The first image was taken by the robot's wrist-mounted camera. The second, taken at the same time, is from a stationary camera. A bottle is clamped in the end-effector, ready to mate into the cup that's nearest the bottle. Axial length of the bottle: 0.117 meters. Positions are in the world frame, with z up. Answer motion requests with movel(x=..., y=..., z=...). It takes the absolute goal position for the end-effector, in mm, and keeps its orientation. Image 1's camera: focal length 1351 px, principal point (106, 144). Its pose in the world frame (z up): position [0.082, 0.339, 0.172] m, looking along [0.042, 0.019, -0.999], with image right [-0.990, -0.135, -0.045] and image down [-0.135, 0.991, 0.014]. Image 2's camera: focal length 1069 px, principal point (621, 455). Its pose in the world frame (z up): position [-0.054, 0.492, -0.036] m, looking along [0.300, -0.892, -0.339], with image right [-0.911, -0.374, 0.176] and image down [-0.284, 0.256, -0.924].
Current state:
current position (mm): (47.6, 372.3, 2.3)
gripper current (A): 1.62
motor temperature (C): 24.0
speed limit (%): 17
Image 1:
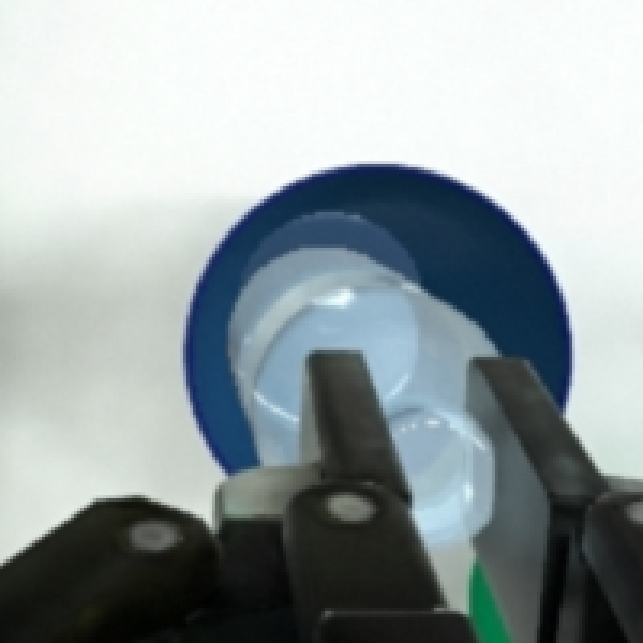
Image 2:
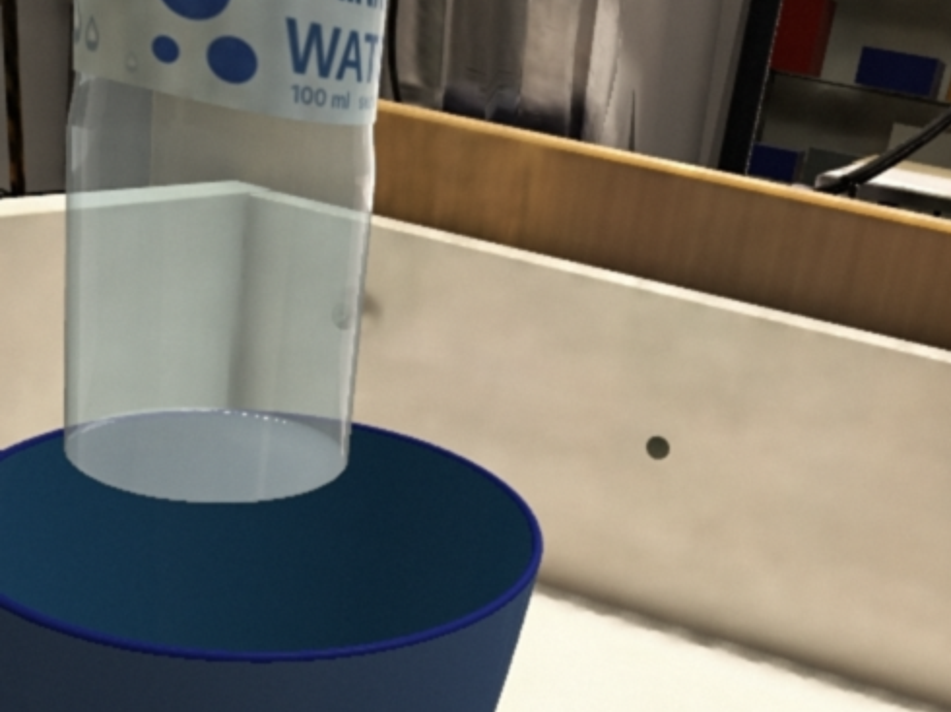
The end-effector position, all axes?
(47.6, 372.3, 2.3)
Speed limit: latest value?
17%
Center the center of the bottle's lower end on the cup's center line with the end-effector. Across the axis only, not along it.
movel(x=35.9, y=374.5, z=2.3)
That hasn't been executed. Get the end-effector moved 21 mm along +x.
movel(x=68.6, y=372.3, z=2.3)
